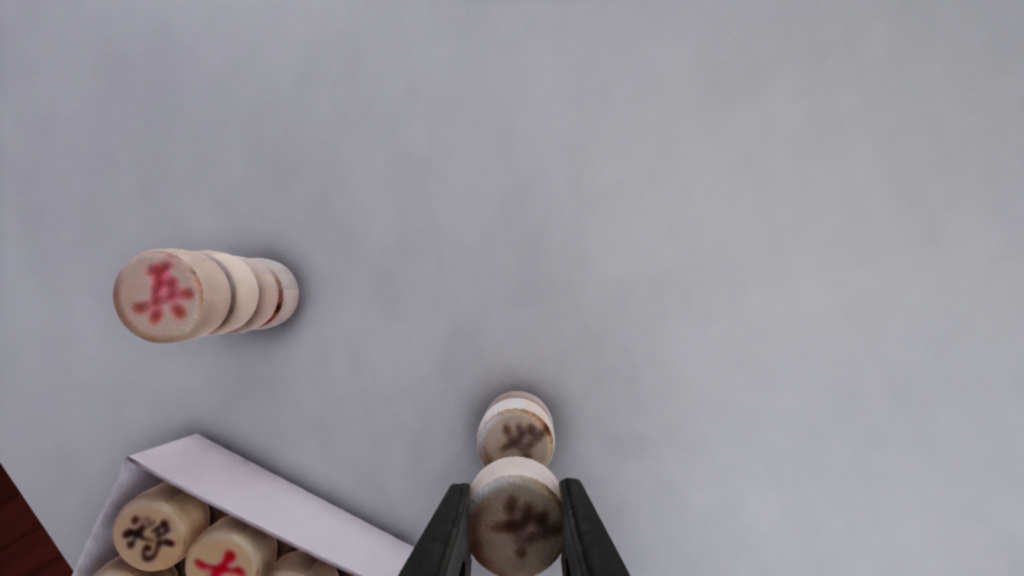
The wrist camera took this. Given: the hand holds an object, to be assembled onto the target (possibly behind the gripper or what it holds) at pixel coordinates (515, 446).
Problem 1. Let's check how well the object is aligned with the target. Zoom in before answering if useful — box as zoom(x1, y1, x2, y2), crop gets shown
zoom(390, 340, 600, 550)
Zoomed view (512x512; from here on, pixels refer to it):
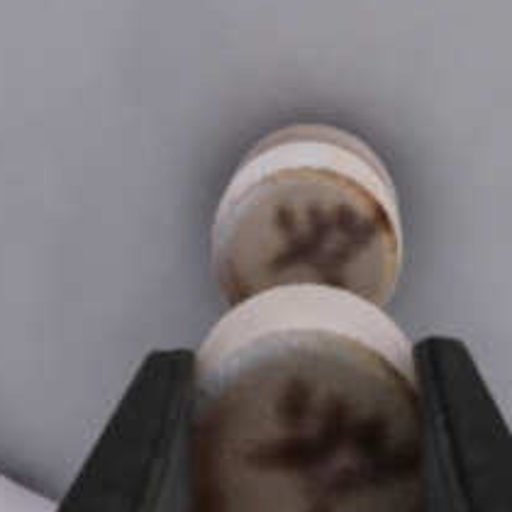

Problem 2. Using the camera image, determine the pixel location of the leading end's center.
(306, 396)

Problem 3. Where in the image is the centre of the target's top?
(306, 258)

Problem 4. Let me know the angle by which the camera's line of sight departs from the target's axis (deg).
27°

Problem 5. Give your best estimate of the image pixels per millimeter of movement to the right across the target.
7.3

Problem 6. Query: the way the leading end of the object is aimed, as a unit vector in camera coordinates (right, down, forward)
[0.02, 0.01, 1.00]

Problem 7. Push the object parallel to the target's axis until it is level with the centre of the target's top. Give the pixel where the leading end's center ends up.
(307, 291)

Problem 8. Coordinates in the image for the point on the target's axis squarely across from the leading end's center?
(305, 356)

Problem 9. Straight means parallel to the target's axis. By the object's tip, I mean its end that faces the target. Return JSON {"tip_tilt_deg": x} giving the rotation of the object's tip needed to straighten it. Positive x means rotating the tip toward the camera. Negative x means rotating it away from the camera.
{"tip_tilt_deg": 3}

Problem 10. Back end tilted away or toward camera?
toward

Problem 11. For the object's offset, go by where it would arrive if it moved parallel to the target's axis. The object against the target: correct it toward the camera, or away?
toward the camera

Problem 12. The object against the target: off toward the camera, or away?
away
